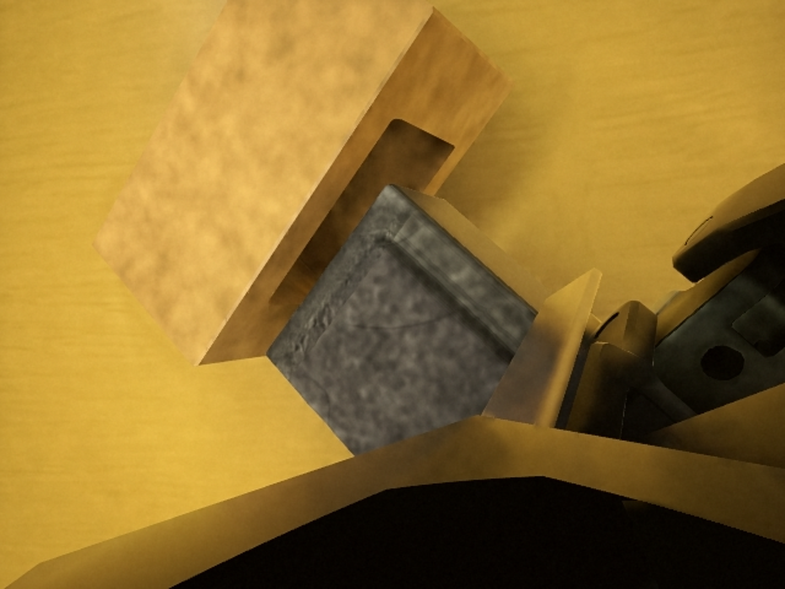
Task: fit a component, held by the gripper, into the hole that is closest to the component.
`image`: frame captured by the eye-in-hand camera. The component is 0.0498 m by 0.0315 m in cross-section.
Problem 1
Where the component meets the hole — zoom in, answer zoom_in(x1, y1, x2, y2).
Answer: zoom_in(130, 70, 570, 510)
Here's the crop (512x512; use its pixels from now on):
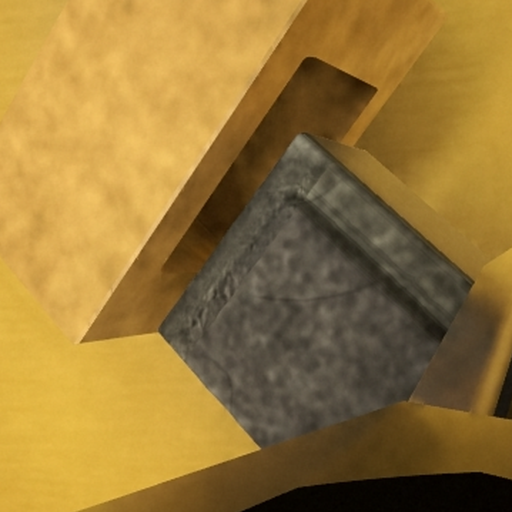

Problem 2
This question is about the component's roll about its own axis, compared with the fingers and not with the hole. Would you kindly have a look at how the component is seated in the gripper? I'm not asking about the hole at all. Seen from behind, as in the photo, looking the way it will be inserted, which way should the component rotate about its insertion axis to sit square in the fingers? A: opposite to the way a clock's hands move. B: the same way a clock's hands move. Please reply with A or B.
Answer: B

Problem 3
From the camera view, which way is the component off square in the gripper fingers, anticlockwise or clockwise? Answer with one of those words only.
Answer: anticlockwise

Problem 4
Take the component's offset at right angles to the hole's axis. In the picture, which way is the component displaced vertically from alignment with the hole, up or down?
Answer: Down

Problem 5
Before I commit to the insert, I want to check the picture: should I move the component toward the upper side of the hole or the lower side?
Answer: Move it toward the upper side in the picture.

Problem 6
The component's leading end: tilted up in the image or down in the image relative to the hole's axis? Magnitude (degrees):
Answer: 0°
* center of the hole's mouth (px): (272, 177)
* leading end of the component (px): (262, 236)
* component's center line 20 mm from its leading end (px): (328, 301)
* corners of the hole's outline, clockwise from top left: (307, 53), (379, 89), (247, 270), (157, 273)
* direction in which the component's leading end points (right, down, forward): [-0.67, -0.66, 0.34]
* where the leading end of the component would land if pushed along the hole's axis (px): (239, 213)
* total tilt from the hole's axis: 1°
